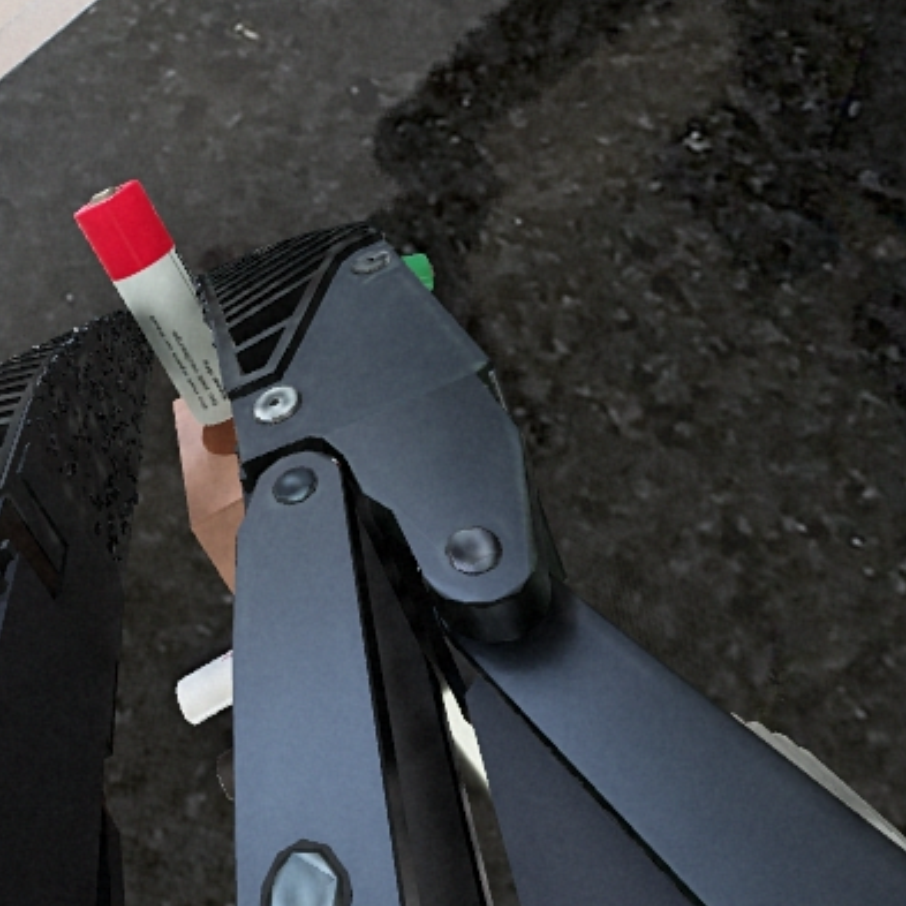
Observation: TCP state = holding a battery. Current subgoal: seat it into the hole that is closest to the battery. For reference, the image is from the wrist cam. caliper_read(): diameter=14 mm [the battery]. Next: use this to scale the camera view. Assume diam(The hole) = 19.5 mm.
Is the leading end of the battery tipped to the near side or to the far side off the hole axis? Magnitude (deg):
6 deg to the near side
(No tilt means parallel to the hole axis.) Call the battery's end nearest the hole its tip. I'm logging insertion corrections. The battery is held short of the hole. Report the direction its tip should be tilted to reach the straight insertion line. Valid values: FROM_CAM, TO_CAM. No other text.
FROM_CAM
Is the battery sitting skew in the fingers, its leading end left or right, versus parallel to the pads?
right
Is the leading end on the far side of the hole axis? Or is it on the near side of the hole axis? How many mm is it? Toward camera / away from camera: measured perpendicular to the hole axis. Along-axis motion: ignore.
2 mm to the far side
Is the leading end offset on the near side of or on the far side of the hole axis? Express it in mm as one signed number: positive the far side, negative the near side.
2
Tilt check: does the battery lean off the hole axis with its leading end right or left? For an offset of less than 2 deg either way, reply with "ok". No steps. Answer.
ok
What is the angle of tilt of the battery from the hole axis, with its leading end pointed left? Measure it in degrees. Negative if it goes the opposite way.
0
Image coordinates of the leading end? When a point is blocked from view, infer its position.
(226, 403)
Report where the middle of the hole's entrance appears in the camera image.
(244, 419)
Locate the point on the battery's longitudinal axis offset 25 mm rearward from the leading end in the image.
(166, 301)
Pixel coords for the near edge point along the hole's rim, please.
(258, 444)
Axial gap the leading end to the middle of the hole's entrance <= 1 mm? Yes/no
no
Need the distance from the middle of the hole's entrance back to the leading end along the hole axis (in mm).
4
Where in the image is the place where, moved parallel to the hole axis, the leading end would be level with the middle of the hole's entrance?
(235, 419)
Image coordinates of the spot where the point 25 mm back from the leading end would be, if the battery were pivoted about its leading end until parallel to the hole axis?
(169, 305)
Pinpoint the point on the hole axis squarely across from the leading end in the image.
(235, 403)
